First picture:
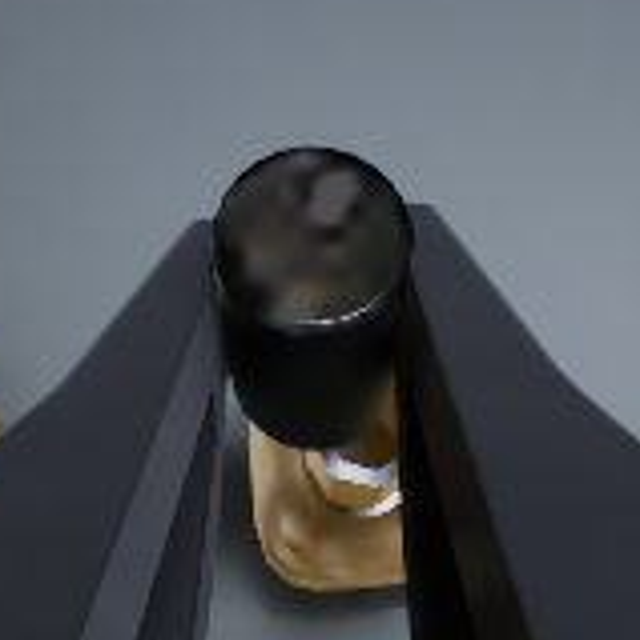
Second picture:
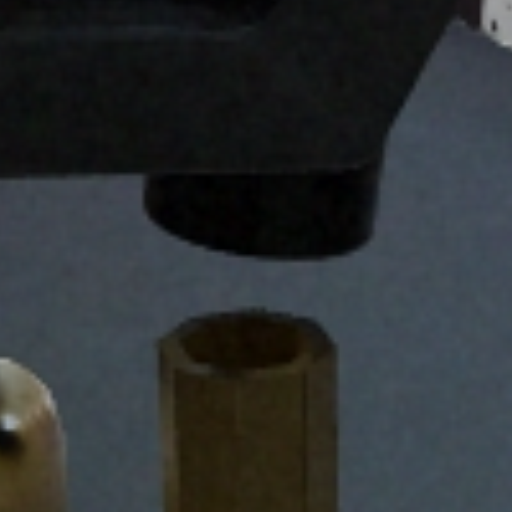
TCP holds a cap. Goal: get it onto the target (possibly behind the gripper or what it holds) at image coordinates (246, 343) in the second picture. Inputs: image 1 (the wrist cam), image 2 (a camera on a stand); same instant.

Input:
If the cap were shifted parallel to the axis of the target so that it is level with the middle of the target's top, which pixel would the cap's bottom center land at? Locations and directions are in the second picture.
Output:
[260, 305]
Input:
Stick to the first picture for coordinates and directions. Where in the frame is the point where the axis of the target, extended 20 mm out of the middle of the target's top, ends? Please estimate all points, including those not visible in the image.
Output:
[377, 385]
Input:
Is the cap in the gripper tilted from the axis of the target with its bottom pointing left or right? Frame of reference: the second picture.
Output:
left
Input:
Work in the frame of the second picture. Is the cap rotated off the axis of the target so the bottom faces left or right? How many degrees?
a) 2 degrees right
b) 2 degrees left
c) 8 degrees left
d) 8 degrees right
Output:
c
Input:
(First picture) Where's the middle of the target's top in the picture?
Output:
[367, 420]
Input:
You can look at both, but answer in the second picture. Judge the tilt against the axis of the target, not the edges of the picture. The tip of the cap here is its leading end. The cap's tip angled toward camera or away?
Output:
toward
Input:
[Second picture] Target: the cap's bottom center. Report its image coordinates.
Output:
[258, 227]
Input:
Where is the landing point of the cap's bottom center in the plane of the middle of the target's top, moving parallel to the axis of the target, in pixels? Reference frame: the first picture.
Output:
[313, 377]
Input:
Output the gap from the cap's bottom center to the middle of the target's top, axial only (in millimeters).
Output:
5.7 mm
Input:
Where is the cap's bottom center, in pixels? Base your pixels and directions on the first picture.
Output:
[313, 366]
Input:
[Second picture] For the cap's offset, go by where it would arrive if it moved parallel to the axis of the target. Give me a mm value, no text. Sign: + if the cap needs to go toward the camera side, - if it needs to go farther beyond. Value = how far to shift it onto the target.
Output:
6.4
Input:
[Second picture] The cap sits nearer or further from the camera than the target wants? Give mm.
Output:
Further, 6.4 mm.
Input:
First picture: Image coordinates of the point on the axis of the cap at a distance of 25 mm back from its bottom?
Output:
[313, 257]
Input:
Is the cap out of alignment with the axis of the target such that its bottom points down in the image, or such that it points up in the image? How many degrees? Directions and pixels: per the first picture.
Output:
down, 9 degrees
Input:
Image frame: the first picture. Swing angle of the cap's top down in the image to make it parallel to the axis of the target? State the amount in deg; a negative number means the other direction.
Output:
9
